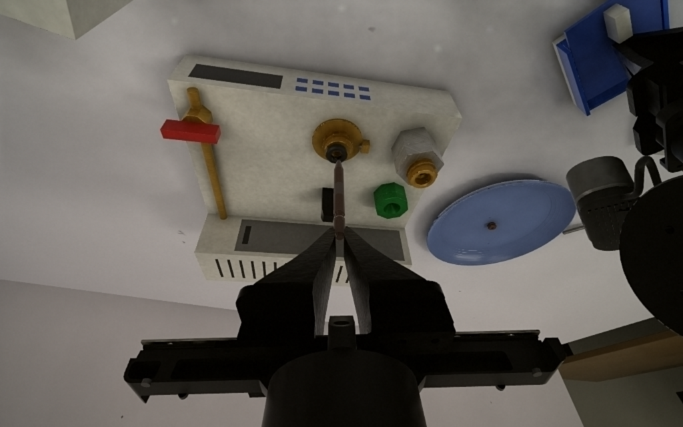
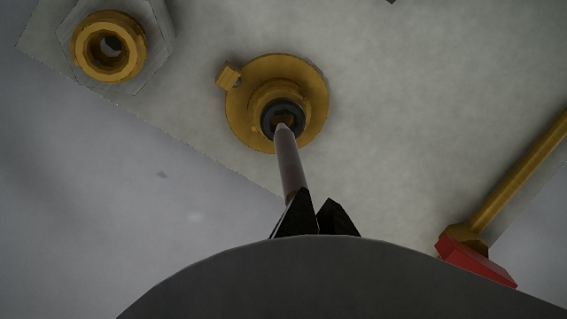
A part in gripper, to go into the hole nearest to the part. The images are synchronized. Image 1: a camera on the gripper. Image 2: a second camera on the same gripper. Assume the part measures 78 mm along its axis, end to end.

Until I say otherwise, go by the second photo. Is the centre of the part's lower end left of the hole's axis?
Yes
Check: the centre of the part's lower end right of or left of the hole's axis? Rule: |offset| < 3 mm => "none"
none
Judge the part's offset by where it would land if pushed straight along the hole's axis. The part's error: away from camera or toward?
Toward the camera.
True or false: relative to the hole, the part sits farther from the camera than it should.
False
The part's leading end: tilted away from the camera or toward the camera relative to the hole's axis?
Toward
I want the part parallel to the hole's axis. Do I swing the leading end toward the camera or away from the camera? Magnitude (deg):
Away, 2°
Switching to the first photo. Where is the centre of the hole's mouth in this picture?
[336, 156]
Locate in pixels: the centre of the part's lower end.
[338, 161]
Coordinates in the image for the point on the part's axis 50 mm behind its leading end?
[339, 206]
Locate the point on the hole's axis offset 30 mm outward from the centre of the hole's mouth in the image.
[337, 181]
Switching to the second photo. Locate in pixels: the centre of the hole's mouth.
[283, 123]
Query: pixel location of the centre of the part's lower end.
[281, 126]
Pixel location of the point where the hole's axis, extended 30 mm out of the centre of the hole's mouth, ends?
[291, 152]
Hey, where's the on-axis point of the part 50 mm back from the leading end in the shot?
[295, 188]
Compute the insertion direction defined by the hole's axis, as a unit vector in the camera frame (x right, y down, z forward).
[-0.09, -0.40, 0.91]
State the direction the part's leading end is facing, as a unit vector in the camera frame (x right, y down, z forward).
[-0.09, -0.43, 0.90]
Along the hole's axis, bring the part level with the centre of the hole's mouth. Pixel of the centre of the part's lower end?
[279, 120]
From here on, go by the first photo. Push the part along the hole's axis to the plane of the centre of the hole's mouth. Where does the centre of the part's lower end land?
[338, 156]
